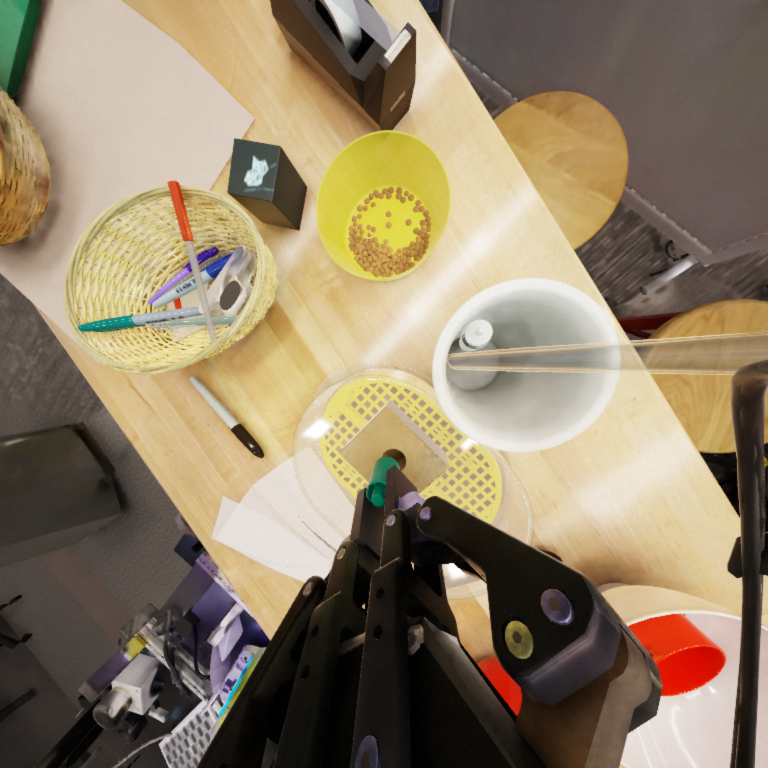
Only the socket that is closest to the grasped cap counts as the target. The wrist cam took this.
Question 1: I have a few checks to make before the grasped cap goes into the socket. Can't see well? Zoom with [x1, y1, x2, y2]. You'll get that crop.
[320, 430, 420, 530]
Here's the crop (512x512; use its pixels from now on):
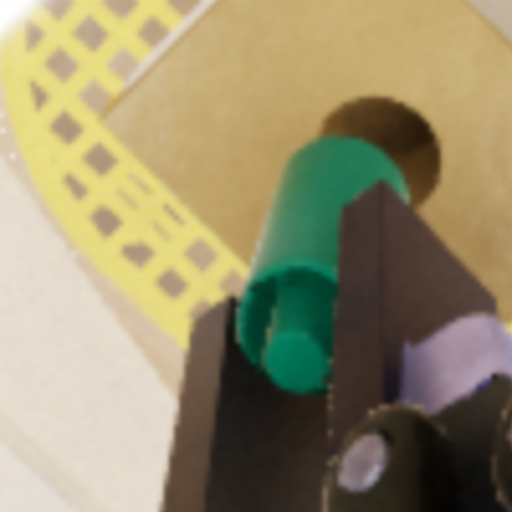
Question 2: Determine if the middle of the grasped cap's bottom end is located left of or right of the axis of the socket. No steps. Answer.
Left
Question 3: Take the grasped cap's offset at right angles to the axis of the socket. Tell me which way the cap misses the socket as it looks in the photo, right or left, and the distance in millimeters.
Left, 3.4 millimeters
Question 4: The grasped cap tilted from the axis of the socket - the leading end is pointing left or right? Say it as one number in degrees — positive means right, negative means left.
0
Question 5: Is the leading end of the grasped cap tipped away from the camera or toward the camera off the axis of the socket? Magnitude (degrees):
0°
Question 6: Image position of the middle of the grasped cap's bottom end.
(342, 199)
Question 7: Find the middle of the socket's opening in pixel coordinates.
(376, 158)
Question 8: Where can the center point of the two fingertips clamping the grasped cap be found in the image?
(345, 303)
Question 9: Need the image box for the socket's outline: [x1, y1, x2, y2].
[313, 96, 441, 218]
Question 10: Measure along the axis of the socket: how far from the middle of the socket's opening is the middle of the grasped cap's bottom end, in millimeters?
15.6 mm
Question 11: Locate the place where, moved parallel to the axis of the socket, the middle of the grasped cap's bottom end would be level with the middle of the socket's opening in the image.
(355, 149)
